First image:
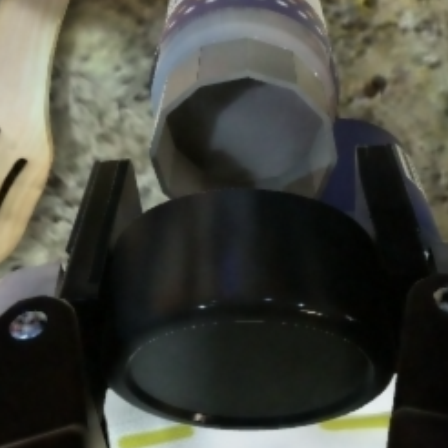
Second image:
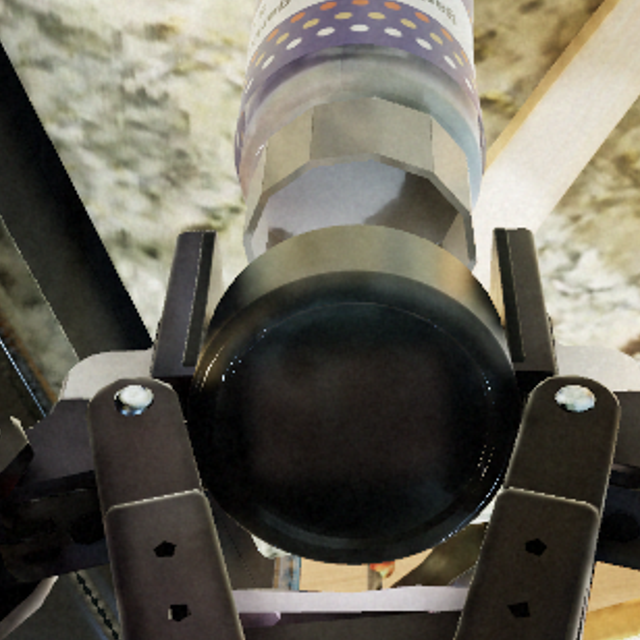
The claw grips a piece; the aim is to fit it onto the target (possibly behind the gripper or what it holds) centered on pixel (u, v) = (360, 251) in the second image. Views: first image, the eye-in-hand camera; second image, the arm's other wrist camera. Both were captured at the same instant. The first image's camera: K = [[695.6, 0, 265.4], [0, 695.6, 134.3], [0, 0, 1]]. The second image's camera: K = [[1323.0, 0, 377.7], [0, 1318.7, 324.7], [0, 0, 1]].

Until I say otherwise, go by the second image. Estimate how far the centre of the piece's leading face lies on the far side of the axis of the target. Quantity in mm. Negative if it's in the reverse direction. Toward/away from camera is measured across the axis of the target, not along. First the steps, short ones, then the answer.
The second image: leading end at (358, 363), target at (360, 251)
The first image: leading end at (244, 262), target at (243, 156)
Let g be the gap along the axis, d the offset away from the second image's camera, and s the offset to the right in the second image
s ≈ 0.0 mm
In the second image it looks 16.6 mm out along the axis: 0.6 g + 0.8 d = 16.6
In the first image it looks 18.3 mm out along the axis: 0.53 g - 0.85 d + 0.04 s = 18.3
Solving: g = 30.8 mm, d = -2.3 mm
Answer: -2.3
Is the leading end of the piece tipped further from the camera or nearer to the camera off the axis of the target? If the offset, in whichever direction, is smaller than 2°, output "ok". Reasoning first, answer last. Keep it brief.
Leading end at (358, 363)
20 mm back along its center line: (356, 426)
If it were straight, that would be at (356, 460)
The difference has a component of 30.0 px nearer to the camera
At about 5.2 px/mm, that's 30.0 / 5.2 = 5.8 mm
Its rear end leans asin(5.8 / 20) = 17° that way, so its leading end points further from the camera
Answer: Further
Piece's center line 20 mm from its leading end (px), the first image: (247, 374)
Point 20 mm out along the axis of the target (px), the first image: (243, 214)
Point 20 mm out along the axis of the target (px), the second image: (359, 328)
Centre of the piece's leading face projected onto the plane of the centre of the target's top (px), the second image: (361, 240)
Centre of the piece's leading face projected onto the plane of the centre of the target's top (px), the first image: (243, 165)
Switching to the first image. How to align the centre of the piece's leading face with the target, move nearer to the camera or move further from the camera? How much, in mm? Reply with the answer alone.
Nearer, 2.3 mm
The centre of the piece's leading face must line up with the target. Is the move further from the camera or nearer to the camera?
Nearer
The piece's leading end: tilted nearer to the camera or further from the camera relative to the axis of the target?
Nearer
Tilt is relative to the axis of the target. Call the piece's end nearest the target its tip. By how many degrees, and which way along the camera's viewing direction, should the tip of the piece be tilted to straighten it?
17° away from the camera
